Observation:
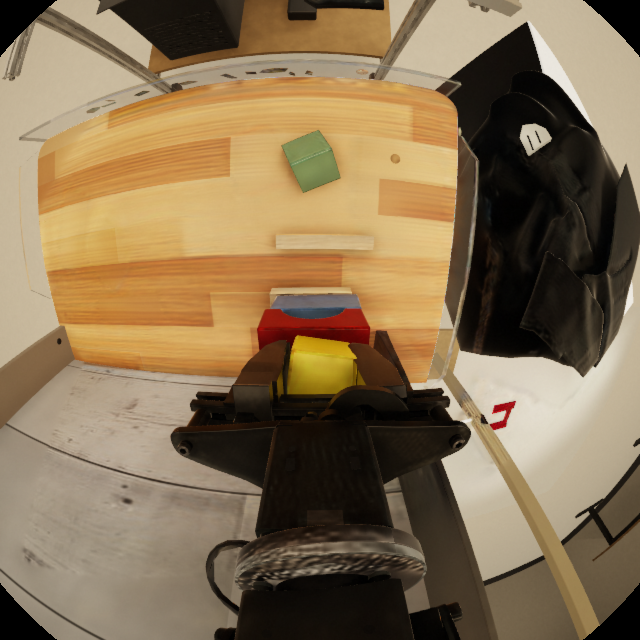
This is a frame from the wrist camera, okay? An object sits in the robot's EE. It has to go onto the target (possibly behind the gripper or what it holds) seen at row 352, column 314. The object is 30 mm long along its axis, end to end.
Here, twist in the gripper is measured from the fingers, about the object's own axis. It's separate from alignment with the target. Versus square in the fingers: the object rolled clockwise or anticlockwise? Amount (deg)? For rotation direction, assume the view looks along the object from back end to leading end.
9° clockwise
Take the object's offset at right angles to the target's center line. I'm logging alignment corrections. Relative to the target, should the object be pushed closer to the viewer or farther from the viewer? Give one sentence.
It should be pushed closer to the viewer.
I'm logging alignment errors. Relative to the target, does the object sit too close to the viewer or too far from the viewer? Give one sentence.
It sits too far from the viewer.
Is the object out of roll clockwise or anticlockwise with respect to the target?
Clockwise
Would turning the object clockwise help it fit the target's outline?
No.
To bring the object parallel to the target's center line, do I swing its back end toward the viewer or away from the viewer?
Away
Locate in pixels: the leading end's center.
(319, 365)
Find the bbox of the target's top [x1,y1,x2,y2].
[256, 326, 371, 375]
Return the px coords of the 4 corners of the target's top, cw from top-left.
(256, 327), (371, 326), (367, 374), (261, 375)
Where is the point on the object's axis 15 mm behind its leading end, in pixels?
(319, 374)
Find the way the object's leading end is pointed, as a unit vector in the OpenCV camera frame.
[-0.02, -0.13, 0.99]
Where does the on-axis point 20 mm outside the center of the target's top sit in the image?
(314, 372)
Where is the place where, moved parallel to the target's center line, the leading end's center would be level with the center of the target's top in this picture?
(318, 358)
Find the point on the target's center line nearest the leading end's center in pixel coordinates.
(314, 359)
